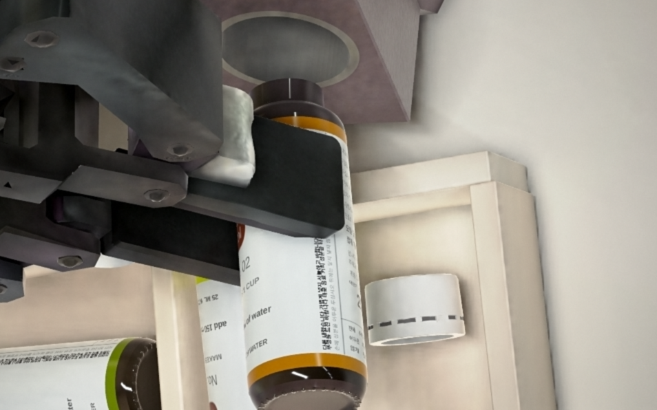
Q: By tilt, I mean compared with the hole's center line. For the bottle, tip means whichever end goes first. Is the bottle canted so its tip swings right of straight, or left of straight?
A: Left
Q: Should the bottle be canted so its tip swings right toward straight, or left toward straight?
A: Right
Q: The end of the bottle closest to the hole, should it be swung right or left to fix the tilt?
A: It should be swung right.
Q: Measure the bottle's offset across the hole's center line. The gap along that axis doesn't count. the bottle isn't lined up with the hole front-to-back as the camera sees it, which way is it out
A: back, away from the camera
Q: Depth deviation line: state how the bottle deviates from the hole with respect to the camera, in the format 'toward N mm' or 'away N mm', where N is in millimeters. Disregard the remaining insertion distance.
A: away 1 mm
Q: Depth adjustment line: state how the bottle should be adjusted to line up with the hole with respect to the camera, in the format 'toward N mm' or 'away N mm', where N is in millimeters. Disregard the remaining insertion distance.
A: toward 1 mm
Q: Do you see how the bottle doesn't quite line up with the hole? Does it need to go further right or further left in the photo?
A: It needs to go further left.
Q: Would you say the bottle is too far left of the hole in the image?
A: No
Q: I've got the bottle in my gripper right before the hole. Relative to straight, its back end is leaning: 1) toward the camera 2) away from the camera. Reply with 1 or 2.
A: 2
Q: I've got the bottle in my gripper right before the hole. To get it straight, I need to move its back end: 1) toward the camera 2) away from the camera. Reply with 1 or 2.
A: 1
